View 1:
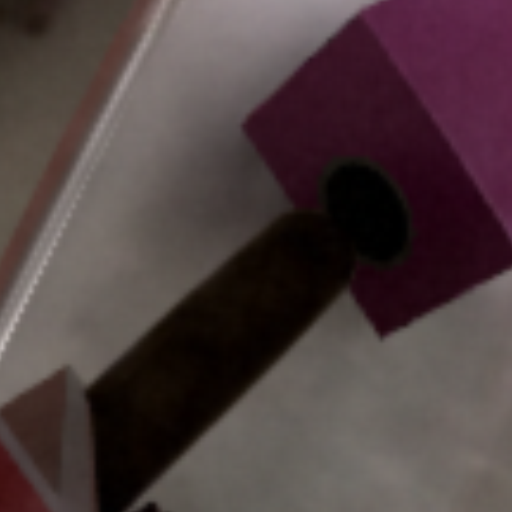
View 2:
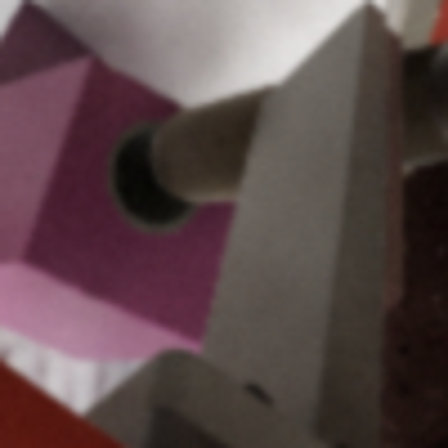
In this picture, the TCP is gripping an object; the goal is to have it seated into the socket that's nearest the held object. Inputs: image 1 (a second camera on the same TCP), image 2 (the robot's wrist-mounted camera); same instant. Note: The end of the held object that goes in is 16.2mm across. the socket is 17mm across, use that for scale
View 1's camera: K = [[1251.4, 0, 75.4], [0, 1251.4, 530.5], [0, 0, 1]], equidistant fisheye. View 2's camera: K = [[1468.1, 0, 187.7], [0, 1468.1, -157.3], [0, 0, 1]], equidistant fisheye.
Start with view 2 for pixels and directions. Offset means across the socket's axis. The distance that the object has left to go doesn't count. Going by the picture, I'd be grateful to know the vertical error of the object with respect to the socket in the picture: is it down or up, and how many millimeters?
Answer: Up, 2.2 mm
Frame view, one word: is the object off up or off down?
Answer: up
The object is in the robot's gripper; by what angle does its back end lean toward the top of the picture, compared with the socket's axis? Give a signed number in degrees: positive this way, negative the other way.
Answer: 0
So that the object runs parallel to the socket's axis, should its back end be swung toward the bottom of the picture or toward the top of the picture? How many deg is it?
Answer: 0 degrees
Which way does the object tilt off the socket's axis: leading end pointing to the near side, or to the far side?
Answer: Far side
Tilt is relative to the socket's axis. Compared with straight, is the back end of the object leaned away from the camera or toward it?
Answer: Toward the camera
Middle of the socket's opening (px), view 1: x=365, y=212
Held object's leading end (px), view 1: x=320, y=244
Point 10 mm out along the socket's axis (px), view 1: x=325, y=236
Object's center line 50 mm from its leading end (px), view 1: x=131, y=424
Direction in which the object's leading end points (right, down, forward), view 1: [0.62, -0.62, 0.48]
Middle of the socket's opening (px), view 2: x=156, y=177
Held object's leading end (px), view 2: x=189, y=157
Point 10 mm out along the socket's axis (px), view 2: x=188, y=170
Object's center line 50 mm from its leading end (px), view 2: x=333, y=125
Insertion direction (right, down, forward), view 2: [-0.56, 0.30, 0.77]
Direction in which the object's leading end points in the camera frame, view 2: [-0.40, 0.28, 0.87]
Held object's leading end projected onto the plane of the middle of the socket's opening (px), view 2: x=157, y=164
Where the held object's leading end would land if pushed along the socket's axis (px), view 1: x=359, y=221
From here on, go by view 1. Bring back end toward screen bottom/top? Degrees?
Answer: Toward screen top, 9°
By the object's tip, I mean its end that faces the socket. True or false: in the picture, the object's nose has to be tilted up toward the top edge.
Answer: False
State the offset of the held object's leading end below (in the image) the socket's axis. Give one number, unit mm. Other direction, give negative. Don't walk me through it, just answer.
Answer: 0.7
